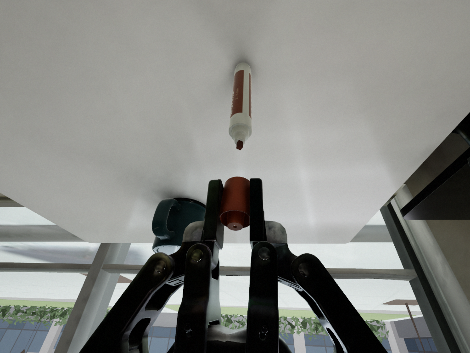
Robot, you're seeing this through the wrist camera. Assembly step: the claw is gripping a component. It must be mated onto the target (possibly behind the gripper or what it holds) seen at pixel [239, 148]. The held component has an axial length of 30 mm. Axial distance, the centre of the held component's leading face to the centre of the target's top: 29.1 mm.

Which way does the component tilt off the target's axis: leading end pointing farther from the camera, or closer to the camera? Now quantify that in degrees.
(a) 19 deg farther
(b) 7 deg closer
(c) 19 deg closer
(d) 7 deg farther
d
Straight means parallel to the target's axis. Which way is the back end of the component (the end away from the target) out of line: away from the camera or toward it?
Toward it
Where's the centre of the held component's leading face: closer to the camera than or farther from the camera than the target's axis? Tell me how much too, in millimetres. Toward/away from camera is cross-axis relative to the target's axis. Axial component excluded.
5.3 mm farther
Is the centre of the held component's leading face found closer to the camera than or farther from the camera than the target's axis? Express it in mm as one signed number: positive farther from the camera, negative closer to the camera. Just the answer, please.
5.3
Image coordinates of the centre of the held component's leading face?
(238, 186)
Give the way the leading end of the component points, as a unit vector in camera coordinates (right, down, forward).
[0.08, -0.71, 0.70]
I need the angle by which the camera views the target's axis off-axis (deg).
45
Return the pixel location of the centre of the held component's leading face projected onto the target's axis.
(238, 181)
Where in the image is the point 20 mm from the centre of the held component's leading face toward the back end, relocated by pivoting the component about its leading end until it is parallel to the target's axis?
(237, 213)
